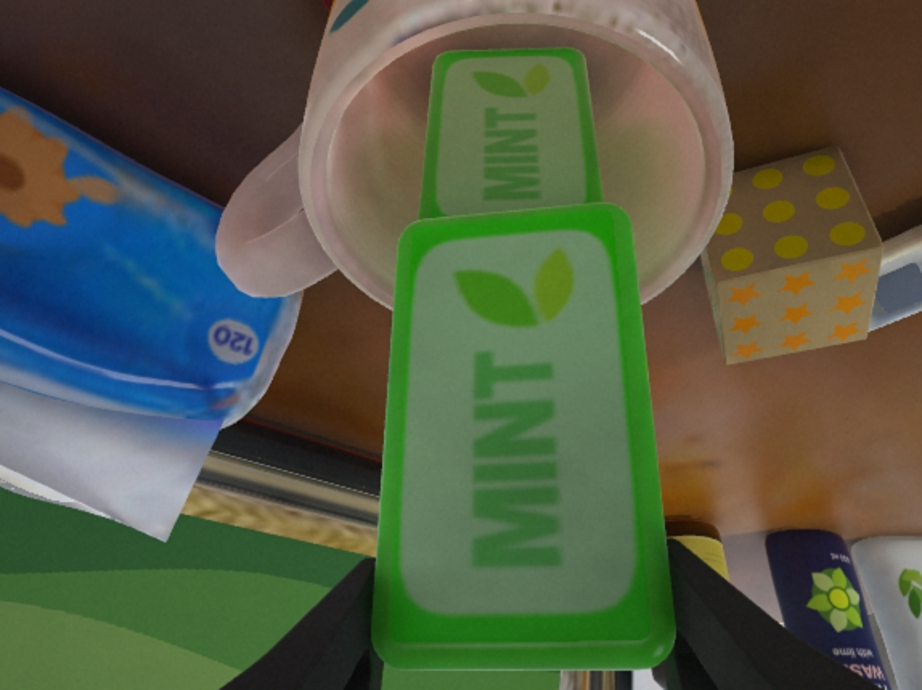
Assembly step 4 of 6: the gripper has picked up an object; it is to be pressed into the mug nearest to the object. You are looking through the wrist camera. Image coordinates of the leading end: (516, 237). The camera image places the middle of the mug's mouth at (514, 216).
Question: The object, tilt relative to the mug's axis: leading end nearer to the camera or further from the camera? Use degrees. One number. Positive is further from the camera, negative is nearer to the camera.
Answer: -10

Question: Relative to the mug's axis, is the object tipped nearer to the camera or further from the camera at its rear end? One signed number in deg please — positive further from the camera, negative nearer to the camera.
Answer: 10

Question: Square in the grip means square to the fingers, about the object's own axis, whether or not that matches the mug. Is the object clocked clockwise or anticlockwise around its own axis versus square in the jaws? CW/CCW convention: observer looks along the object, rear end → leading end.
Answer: anticlockwise

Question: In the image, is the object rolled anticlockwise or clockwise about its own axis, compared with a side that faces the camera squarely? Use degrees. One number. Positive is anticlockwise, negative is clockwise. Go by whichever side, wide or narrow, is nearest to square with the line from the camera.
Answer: 6
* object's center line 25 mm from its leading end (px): (518, 339)
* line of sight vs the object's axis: 54°
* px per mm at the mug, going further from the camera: 3.4
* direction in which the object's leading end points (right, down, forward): [0.00, -0.92, 0.40]
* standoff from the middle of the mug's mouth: 6 mm
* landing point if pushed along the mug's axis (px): (516, 217)
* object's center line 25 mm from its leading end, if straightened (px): (518, 328)
